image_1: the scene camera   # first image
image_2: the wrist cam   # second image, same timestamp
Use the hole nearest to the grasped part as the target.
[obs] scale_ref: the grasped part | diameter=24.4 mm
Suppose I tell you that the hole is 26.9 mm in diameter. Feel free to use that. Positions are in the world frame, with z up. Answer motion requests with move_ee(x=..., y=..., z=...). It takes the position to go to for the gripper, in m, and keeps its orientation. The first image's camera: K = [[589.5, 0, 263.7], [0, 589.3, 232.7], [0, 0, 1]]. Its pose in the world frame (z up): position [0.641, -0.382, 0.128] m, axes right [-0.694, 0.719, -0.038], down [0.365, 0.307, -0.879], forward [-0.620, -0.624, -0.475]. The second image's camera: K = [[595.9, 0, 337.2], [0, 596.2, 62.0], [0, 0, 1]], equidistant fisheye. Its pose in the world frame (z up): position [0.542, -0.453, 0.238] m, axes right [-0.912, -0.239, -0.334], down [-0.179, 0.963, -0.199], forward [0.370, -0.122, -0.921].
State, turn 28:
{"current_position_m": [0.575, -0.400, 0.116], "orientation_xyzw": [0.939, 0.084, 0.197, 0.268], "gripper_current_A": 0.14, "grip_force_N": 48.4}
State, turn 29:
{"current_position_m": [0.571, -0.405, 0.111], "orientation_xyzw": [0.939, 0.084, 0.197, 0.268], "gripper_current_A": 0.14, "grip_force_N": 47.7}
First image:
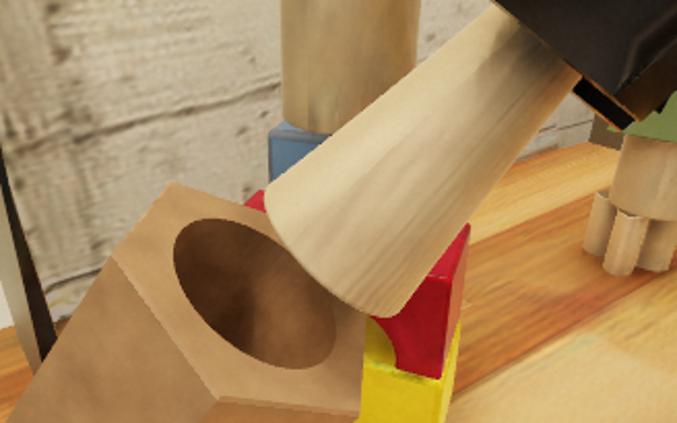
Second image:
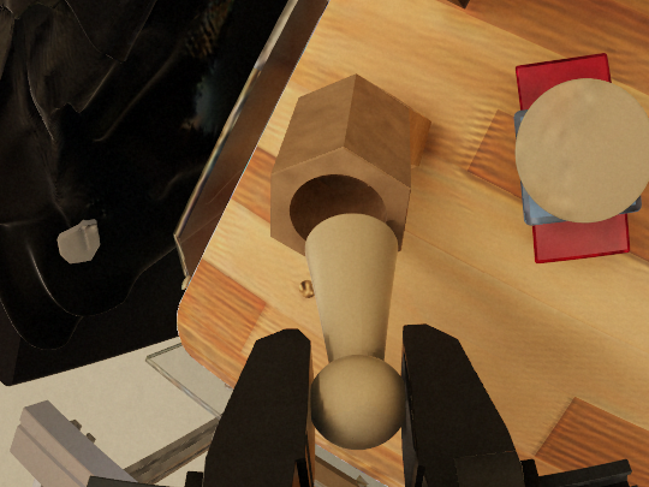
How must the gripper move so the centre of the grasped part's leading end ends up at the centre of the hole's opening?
move_ee(x=0.579, y=-0.412, z=0.106)
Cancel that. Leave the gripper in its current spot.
move_ee(x=0.571, y=-0.405, z=0.111)
